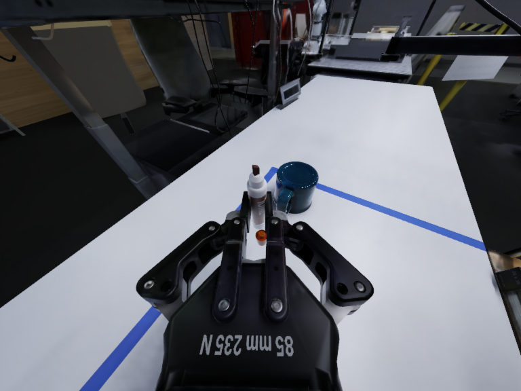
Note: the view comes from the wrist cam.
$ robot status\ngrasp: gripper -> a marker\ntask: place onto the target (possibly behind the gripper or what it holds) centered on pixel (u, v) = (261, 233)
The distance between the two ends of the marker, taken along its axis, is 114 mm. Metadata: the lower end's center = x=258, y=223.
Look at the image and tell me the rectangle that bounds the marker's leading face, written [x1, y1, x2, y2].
[252, 216, 265, 229]
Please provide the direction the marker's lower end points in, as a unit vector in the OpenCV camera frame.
[0.01, 0.52, 0.86]
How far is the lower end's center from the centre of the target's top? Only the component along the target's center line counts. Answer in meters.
Unclear at this size: about 0.0270 to 0.0520 m. A closer look would settle it.
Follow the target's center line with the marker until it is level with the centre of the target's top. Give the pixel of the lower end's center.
x=259, y=233
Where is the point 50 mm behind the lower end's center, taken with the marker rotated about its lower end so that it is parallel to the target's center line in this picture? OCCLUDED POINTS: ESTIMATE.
x=257, y=199
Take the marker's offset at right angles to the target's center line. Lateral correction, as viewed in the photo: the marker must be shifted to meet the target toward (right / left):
Right
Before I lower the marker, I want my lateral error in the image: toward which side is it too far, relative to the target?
The left.
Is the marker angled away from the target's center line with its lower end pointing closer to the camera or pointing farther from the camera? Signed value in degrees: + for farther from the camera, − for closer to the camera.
+10
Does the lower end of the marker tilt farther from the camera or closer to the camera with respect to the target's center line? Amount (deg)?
farther, 10 deg
